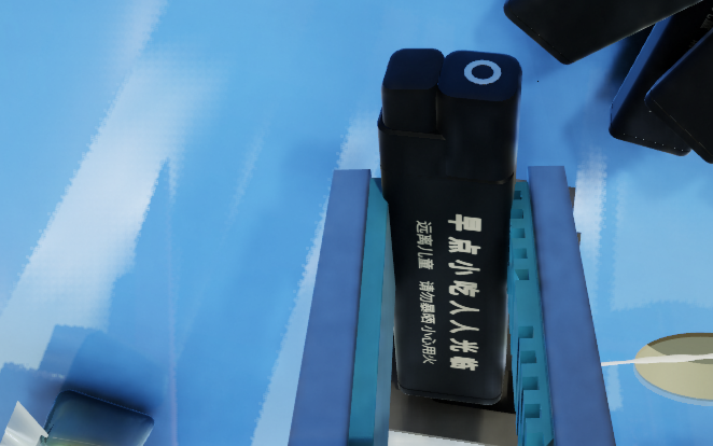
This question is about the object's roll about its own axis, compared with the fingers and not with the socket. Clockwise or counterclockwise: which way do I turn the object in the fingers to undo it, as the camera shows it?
counterclockwise
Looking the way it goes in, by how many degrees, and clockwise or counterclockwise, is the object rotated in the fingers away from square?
It's rotated 9° clockwise away from square.
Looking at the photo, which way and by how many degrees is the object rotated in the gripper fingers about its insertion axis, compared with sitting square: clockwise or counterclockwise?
clockwise, 9°
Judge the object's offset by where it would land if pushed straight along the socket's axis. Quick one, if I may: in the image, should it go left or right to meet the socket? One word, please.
right
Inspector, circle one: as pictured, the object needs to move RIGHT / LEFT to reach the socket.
Right
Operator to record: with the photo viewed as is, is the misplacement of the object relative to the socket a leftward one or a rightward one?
Leftward
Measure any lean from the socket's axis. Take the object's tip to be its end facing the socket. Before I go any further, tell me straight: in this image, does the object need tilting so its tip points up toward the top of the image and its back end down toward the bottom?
Yes
